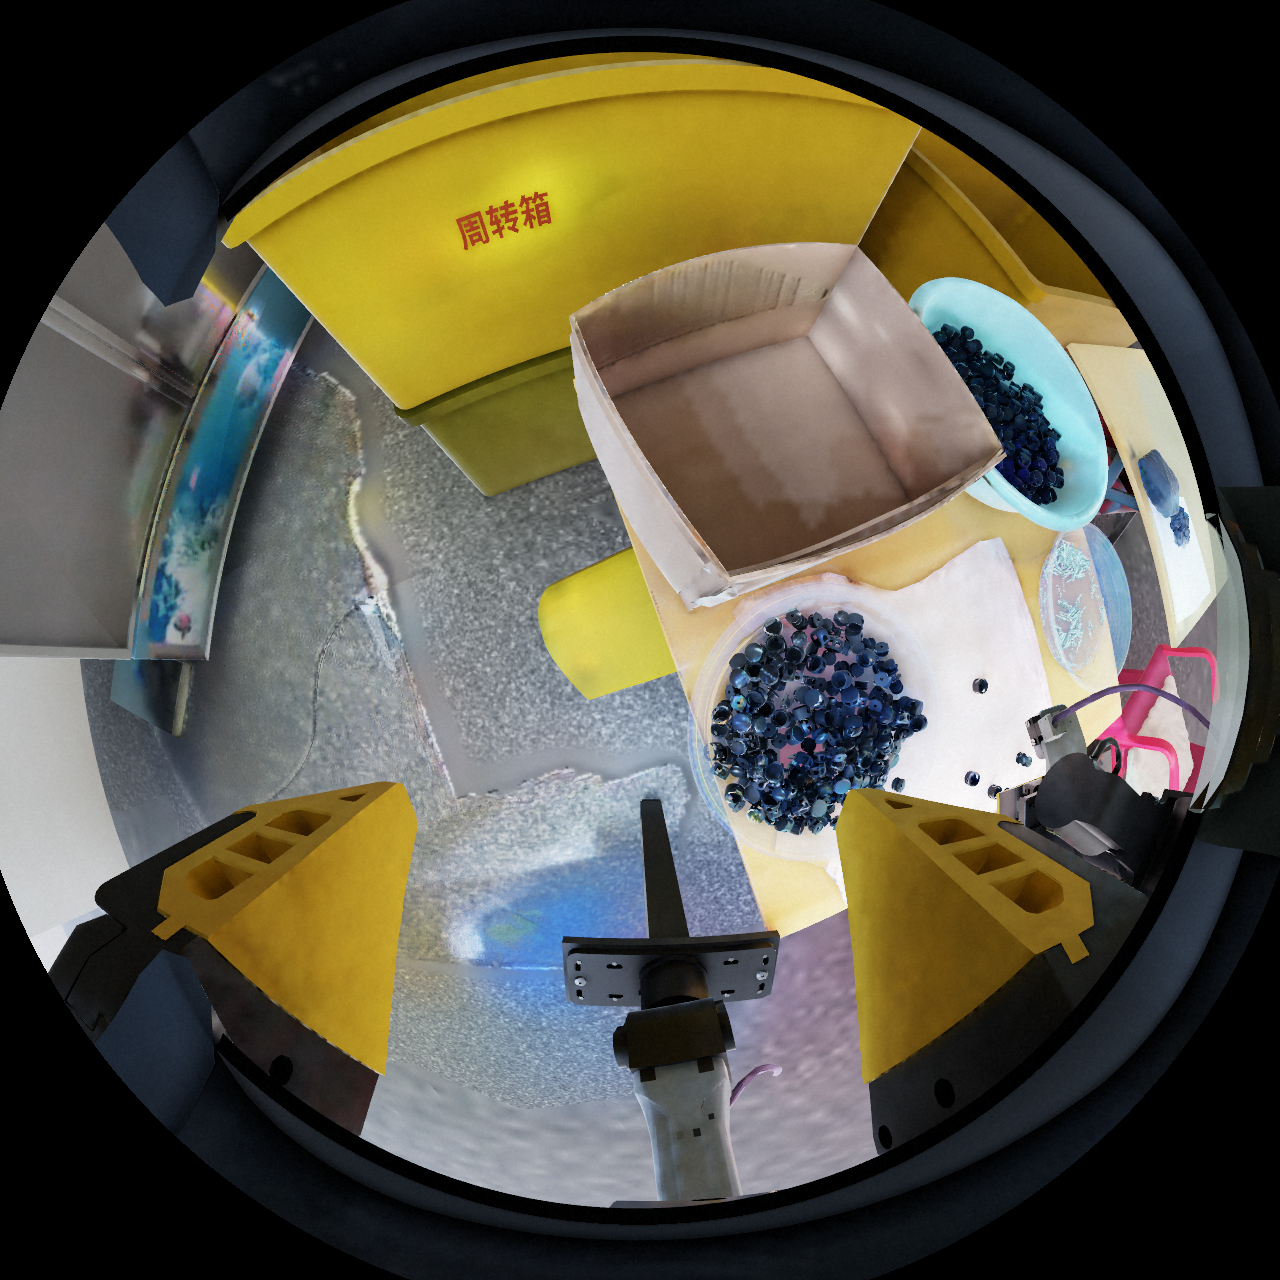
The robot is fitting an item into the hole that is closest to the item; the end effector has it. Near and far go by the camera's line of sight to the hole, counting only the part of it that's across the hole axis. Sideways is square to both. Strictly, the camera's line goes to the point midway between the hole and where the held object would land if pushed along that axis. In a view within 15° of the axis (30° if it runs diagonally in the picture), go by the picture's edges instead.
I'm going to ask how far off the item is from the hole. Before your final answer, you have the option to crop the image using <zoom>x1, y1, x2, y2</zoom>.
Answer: <zoom>950, 750, 1050, 850</zoom>
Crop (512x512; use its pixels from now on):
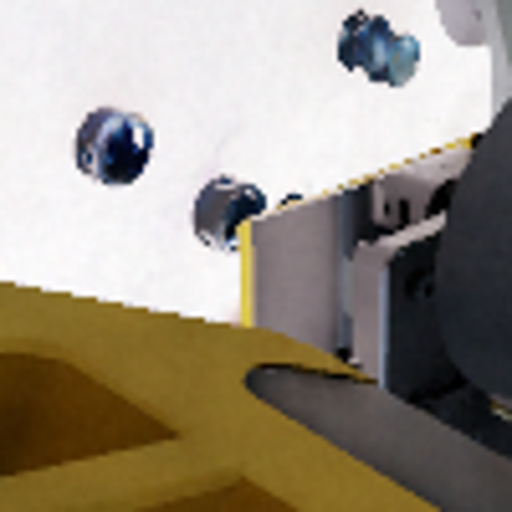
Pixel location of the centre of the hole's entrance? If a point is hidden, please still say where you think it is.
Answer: (243, 220)
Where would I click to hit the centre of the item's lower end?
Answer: (288, 222)
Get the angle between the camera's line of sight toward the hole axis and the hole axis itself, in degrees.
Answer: 48°
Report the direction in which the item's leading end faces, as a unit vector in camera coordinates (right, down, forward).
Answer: [0.11, 0.02, 0.99]
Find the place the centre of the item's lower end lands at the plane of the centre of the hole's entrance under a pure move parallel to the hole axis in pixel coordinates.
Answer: (242, 206)
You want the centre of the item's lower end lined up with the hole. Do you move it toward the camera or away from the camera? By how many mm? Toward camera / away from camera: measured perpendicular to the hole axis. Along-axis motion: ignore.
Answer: away, 1.9 mm
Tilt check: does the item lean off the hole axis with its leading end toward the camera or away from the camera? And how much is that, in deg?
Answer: Hard to tell from this view: somewhere between 10° toward and 20° away. A closer look or another angle would help.
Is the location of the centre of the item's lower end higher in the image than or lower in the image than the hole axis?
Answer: higher
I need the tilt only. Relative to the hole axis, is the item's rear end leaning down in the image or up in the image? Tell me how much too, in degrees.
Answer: Can't tell exactly from this view: somewhere between 14° up and 16° down. I'd look again from closer, or from another side.
